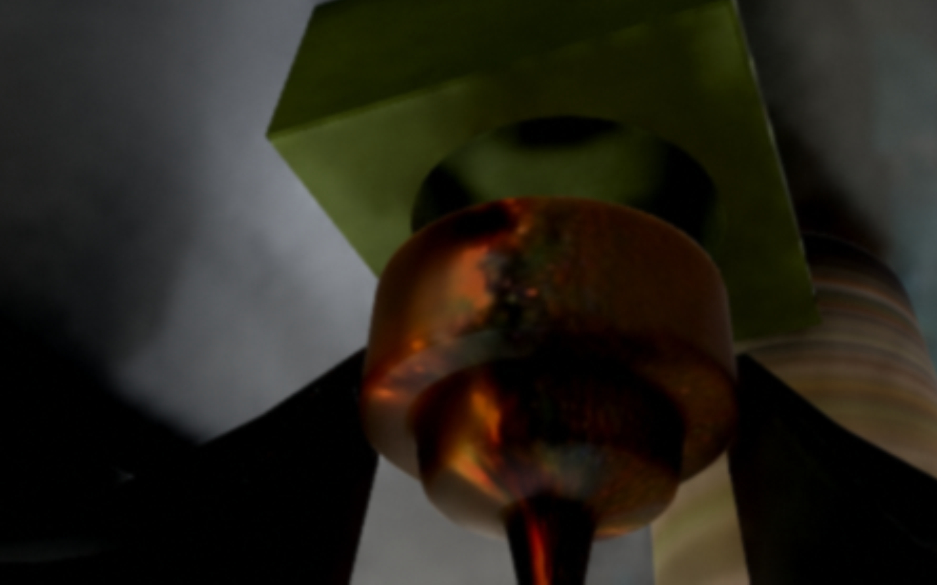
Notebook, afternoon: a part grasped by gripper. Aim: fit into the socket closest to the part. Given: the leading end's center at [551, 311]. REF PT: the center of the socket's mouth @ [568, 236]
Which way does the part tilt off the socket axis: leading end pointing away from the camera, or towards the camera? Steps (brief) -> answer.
Leading end at [551, 311]
30 mm back along its center line: [548, 487]
If it were straight, that would be at [547, 483]
The difference has a component of 3.6 px away from the camera
At about 3.46 px/mm, that's 3.6 / 3.46 = 1.0 mm
Its rear end leans asin(1.0 / 30) = 2° that way, so its leading end points towards the camera
=> towards

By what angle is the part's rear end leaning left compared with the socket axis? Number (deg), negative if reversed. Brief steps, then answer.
Leading end at [551, 311]
30 mm back along its center line: [548, 487]
If it were straight, that would be at [547, 483]
The difference has a component of 0.7 px right
At about 7.13 px/mm, that's 0.7 / 7.13 = 0.1 mm
Its rear end leans asin(0.1 / 30) = 0° that way
=> 0

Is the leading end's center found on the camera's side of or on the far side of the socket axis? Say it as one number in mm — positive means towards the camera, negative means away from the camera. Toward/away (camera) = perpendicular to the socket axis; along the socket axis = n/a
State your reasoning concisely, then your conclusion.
Leading end at [551, 311], socket at [568, 236]
Gap along the axis ≈ 22.2 mm
Pushed straight in, it lands at [553, 214]
Its miss has a component of 22.1 px towards the camera
Scale that way ≈ 3.7 px/mm
Offset = 22.1 / 3.7 = 6.0 mm
=> 6.0

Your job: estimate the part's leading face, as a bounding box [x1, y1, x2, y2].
[375, 193, 727, 401]

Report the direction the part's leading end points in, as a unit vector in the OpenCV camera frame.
[0.01, -0.71, 0.71]

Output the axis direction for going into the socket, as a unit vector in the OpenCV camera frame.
[0.01, -0.68, 0.73]

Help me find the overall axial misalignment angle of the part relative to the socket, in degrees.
2
